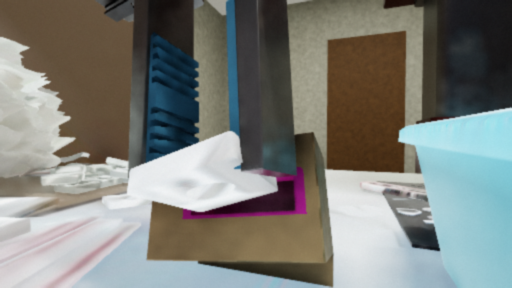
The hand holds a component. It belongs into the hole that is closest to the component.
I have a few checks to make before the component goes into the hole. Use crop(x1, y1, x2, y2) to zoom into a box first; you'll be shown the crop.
crop(160, 50, 380, 270)
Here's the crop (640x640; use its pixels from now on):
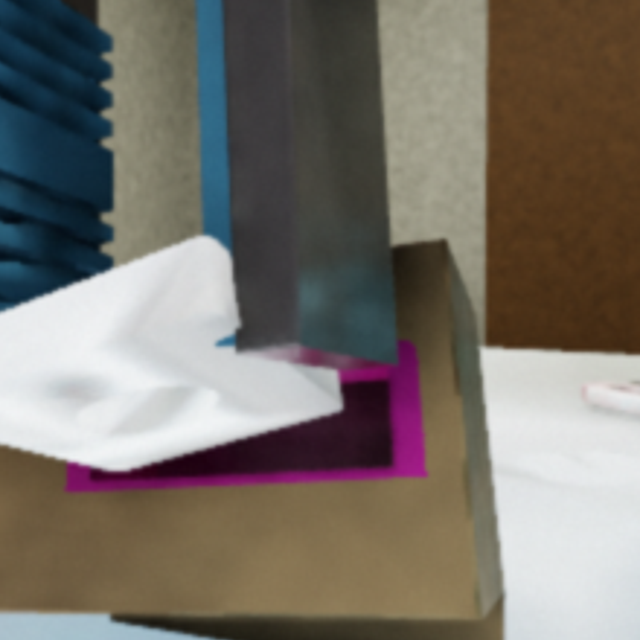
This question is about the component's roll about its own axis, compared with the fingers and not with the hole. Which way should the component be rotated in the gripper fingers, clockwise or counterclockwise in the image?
Clockwise
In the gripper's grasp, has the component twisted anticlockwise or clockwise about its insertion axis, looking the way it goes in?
Anticlockwise
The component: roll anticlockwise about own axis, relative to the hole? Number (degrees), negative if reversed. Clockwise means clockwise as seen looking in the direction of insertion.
9
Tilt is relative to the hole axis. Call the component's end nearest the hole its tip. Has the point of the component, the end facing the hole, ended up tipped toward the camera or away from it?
Toward the camera
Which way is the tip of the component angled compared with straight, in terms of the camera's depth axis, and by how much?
Toward the camera, 10°
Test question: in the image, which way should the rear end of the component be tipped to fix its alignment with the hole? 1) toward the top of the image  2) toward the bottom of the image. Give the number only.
2
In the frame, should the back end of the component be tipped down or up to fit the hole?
down
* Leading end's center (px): (222, 412)
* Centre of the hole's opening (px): (231, 419)
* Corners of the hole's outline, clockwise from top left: (94, 377), (386, 350), (394, 467), (89, 481)
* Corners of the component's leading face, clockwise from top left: (116, 415), (337, 347), (347, 409), (117, 472)
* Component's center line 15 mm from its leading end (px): (144, 376)
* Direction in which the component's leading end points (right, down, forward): [0.46, 0.38, 0.80]
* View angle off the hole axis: 24 degrees
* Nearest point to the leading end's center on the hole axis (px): (221, 415)
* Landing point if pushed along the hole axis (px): (232, 415)
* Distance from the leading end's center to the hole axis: 0 mm
